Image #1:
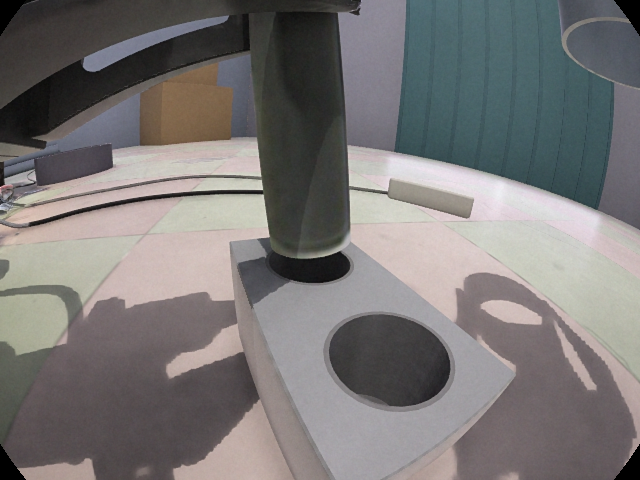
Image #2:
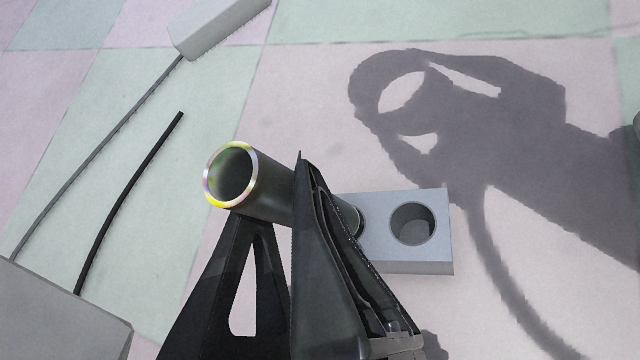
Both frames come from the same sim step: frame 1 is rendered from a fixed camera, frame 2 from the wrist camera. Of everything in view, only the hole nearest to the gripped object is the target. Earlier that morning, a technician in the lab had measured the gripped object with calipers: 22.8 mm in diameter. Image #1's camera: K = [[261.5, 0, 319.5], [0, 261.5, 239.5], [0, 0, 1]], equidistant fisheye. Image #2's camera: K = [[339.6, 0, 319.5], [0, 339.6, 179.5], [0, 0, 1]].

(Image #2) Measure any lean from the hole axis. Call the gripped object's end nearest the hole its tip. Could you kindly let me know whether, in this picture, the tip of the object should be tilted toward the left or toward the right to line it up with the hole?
The tip should be tilted toward the left.
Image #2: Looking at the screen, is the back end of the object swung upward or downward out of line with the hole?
downward
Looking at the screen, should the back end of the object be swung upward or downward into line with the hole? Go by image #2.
upward
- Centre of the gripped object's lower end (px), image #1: x=310, y=240
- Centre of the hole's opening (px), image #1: x=309, y=260
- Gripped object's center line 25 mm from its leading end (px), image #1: x=303, y=151
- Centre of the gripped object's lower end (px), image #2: x=340, y=221
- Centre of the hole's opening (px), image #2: x=344, y=224
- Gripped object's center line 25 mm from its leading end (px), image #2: x=323, y=213
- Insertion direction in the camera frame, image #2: [0.36, 0.39, 0.85]
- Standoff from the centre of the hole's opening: 6.5 mm
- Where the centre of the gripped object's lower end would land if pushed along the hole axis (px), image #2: x=344, y=224
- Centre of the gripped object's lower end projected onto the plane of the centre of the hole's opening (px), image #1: x=309, y=260
